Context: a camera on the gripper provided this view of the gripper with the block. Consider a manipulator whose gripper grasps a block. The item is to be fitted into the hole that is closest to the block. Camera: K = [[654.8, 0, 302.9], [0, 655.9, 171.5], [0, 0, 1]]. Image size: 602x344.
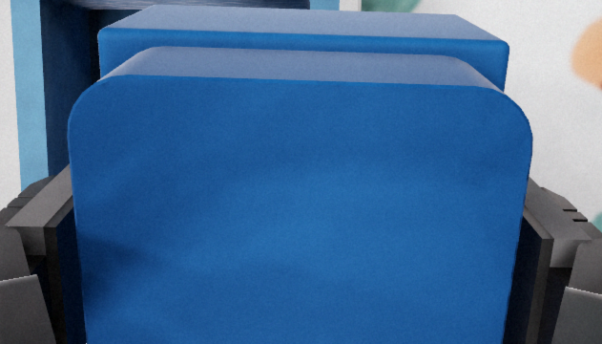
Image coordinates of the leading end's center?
(300, 155)

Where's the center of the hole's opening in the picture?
(177, 131)

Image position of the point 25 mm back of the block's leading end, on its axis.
(299, 198)

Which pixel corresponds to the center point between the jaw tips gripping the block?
(298, 207)

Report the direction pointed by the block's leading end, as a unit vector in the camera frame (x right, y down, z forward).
[0.01, -0.34, 0.94]

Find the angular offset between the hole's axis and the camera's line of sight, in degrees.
12.2°

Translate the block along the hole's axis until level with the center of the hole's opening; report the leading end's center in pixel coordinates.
(301, 147)

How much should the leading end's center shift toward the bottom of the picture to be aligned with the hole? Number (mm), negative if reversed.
-4

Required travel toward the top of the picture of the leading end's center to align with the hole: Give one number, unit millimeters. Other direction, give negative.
4

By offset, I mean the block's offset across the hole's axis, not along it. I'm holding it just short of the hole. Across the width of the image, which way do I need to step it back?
To the left.

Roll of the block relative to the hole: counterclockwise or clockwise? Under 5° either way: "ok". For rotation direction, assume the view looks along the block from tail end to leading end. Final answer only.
ok

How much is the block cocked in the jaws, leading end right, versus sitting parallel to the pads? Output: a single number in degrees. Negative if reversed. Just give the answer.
0.8

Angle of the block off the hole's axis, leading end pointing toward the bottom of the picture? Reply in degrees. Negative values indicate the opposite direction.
-11.3

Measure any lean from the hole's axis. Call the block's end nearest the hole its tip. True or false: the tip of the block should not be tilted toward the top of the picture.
True
